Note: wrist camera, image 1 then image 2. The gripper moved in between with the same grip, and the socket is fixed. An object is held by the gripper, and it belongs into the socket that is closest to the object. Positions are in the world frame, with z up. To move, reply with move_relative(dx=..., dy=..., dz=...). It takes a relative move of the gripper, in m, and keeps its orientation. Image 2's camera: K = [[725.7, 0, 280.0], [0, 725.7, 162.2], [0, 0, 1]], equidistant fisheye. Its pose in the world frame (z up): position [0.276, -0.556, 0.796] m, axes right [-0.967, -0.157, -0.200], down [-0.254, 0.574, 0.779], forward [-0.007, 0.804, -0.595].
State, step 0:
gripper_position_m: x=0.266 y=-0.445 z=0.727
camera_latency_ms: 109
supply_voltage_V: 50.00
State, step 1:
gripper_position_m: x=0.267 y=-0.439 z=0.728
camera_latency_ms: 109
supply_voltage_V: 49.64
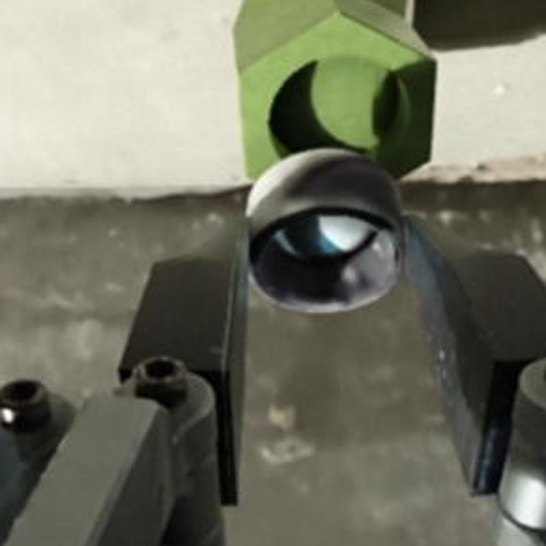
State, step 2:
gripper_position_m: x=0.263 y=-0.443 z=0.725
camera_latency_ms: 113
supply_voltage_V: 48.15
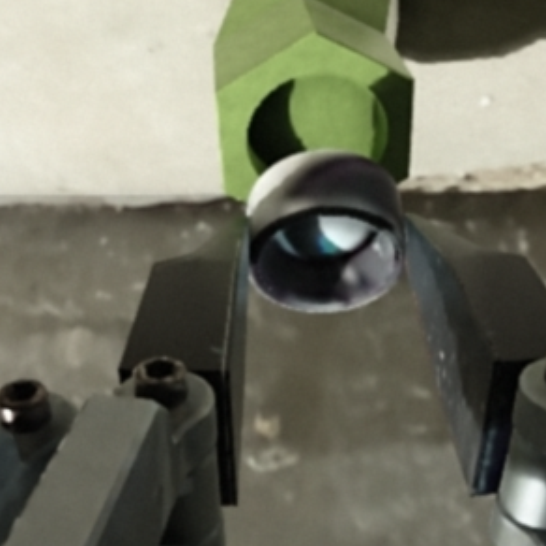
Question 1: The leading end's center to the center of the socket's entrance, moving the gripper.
move_relative(dx=0.004, dy=0.003, dz=-0.018)

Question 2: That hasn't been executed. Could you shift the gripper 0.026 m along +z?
move_relative(dx=0.000, dy=0.000, dz=0.026)
